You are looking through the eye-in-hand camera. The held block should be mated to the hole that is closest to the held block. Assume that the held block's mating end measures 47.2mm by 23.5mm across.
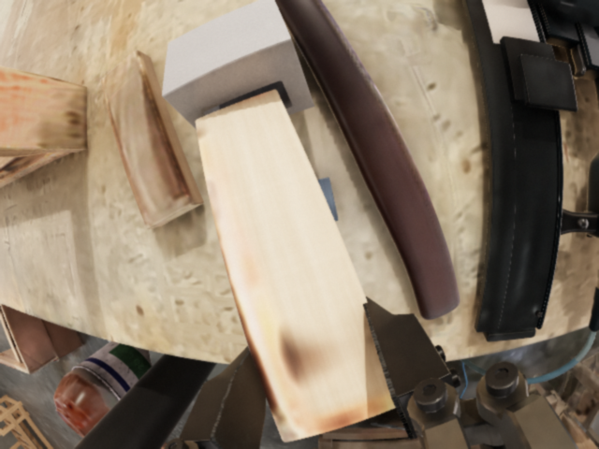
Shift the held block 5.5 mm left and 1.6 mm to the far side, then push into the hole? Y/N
No. That move goes the wrong way. Swing the held block's back end 5° left and 4° to the far side, pivoting on its leading end. Turn it 8° counterclockwise, as seen from its back end. Move the held block 5.5 mm right and 1.6 mm to the far side. Then push it straight in.

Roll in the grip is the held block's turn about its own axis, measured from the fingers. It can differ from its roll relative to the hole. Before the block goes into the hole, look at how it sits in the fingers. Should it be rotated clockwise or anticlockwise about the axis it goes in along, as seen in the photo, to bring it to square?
It should be rotated anticlockwise.

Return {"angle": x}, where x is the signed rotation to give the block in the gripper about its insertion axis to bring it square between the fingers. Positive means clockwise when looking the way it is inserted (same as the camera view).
{"angle": -9}
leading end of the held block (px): (240, 116)
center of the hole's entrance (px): (248, 108)
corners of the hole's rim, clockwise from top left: (202, 112), (281, 80), (293, 106), (222, 133)
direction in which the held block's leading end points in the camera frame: [-0.32, -0.88, 0.36]
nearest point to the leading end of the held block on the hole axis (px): (250, 116)
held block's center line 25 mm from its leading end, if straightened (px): (246, 151)
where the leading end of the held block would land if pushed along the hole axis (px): (239, 108)
